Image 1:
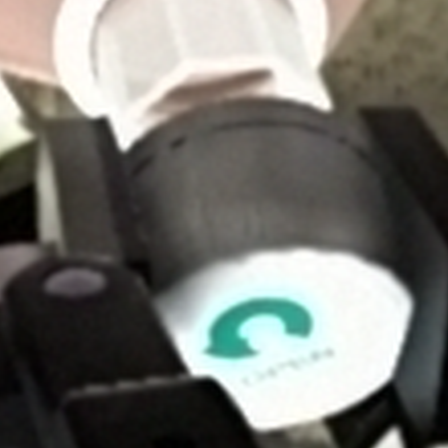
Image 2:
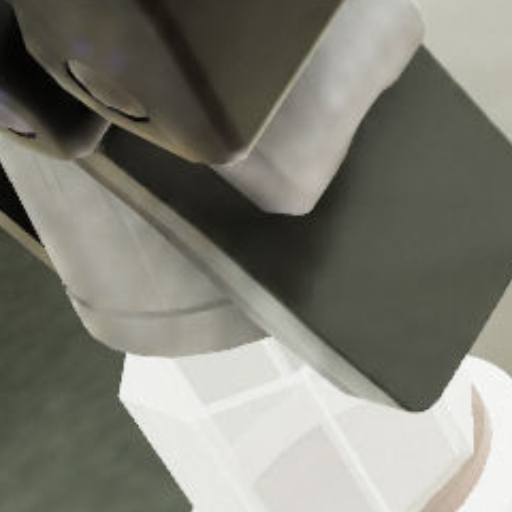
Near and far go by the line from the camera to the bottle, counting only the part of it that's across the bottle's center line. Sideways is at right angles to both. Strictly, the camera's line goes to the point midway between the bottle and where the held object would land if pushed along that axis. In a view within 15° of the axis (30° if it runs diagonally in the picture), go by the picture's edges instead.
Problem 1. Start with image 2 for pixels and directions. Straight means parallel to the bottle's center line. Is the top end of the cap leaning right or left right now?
Right
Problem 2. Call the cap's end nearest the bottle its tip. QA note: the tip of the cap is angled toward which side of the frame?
Left
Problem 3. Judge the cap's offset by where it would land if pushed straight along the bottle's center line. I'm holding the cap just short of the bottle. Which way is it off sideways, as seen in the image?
Right.
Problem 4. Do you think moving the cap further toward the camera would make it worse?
No
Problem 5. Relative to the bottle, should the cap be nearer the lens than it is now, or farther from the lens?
Nearer
